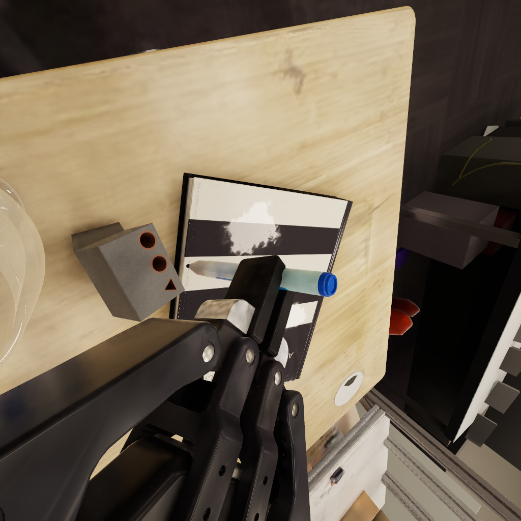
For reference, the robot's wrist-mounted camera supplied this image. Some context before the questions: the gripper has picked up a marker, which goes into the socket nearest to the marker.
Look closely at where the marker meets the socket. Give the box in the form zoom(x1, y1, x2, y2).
zoom(130, 220, 240, 330)
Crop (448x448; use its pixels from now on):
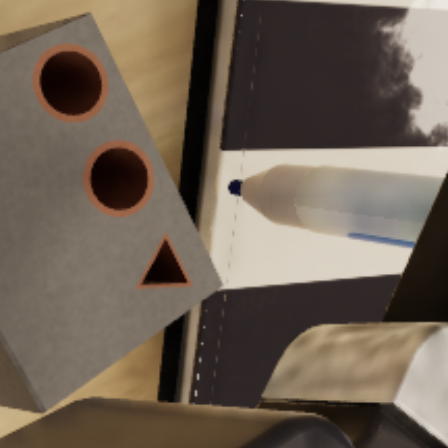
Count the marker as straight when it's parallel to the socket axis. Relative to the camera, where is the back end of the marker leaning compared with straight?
Toward the camera
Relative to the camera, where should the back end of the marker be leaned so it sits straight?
Away from the camera
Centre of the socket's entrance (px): (119, 178)
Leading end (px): (232, 187)
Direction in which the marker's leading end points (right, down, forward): [-0.75, -0.06, 0.66]
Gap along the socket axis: 31.6 mm
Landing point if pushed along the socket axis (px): (120, 193)
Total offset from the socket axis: 2.5 mm
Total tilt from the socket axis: 7°
